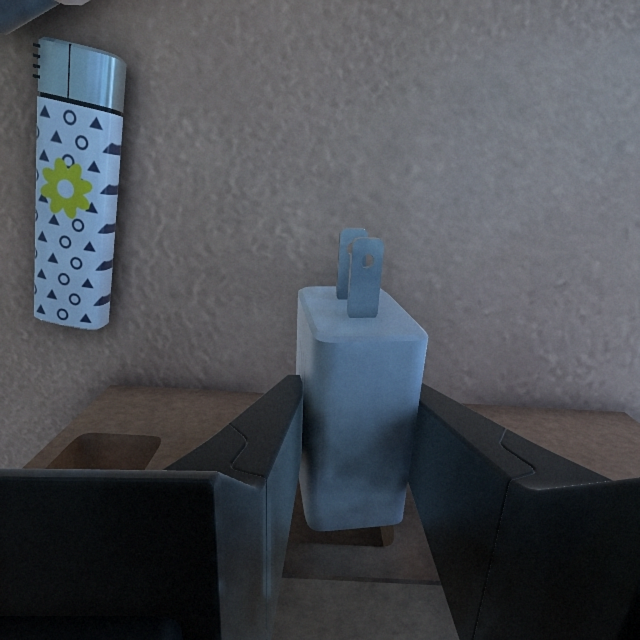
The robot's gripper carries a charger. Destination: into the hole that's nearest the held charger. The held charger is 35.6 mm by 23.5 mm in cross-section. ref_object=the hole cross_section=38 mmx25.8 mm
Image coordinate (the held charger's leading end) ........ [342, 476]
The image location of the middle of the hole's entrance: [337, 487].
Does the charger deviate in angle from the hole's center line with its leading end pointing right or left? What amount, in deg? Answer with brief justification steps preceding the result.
Leading end at [342, 476]
50 mm back along its center line: [355, 297]
If it were straight, that would be at [358, 294]
The difference has a component of 2.0 px left
At about 4.4 px/mm, that's 2.0 / 4.4 = 0.5 mm
Its back end leans asin(0.5 / 50) = 1° that way, so its leading end points right
Answer: Right, 1 deg
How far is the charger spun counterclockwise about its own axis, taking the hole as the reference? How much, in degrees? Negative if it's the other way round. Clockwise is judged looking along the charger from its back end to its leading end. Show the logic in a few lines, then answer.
Across its leading end, its midline runs from [298, 480] to [385, 473]
Matched to the hole, that would run from [298, 475] to [386, 478]
So it's rolled about 9° counterclockwise
Answer: 9
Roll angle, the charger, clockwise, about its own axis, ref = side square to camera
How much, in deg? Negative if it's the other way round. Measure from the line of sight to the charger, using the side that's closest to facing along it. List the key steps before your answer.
Across its leading end, its midline runs from [298, 480] to [385, 473]
Square to the camera, that would run from [298, 472] to [386, 481]
So it's rolled about 14° counterclockwise
Answer: -14
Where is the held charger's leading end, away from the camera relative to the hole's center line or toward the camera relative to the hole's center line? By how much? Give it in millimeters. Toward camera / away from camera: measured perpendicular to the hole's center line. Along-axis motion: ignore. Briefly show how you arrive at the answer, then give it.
Leading end at [342, 476], hole at [337, 487]
Gap along the axis ≈ 2.2 mm
Pushed straight in, it lands at [341, 483]
Its miss has a component of 3.8 px away from the camera
Scale that way ≈ 2.51 px/mm
Offset = 3.8 / 2.51 = 1.5 mm
Answer: Away, 1.5 mm
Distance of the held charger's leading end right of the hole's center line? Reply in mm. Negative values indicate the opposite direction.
1.1
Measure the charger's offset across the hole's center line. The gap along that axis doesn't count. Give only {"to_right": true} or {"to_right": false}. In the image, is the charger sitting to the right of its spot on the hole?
{"to_right": true}
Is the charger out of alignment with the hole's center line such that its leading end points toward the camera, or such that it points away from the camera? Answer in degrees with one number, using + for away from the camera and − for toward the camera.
3
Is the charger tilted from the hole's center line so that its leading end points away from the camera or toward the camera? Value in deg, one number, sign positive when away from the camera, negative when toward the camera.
3
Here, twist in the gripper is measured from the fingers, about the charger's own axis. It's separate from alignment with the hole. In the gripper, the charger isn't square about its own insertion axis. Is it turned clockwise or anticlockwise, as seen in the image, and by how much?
anticlockwise, 7°
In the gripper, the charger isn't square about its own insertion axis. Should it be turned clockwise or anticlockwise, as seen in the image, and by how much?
clockwise, 7°
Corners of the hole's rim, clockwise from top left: [293, 443], [377, 447], [397, 547], [282, 542]
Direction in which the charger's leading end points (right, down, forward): [-0.04, 0.94, 0.35]
